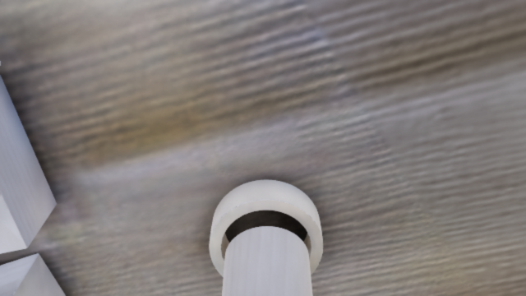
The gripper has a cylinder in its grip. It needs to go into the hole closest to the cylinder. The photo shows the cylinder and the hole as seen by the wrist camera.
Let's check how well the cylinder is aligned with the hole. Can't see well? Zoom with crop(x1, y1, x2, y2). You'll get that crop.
crop(200, 136, 360, 296)
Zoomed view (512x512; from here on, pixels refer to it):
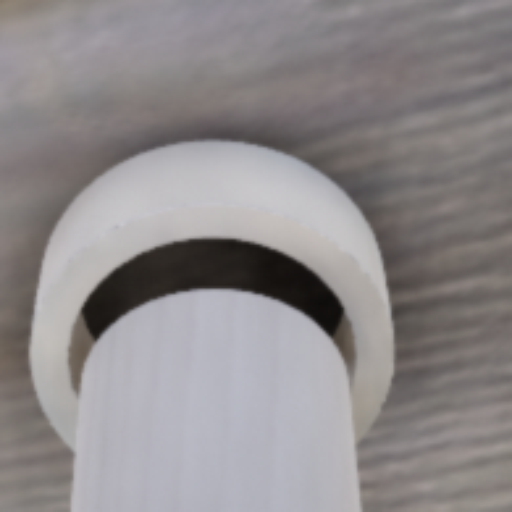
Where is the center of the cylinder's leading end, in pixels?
(214, 391)
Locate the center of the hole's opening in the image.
(211, 360)
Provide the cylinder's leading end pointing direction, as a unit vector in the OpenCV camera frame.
[0.00, -0.54, 0.84]
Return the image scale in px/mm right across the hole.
8.7
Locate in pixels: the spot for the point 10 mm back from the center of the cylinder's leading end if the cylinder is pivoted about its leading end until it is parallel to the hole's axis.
(214, 446)
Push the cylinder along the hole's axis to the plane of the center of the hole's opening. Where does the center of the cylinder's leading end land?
(214, 376)
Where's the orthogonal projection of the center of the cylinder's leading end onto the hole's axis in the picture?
(211, 375)
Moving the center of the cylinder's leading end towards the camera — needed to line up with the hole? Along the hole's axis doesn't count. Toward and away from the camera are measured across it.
Yes
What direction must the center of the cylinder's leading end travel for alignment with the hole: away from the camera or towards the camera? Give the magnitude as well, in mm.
2 mm towards
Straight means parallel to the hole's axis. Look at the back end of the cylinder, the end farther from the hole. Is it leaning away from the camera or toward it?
Away
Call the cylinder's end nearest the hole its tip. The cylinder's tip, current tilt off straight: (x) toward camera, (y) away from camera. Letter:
x
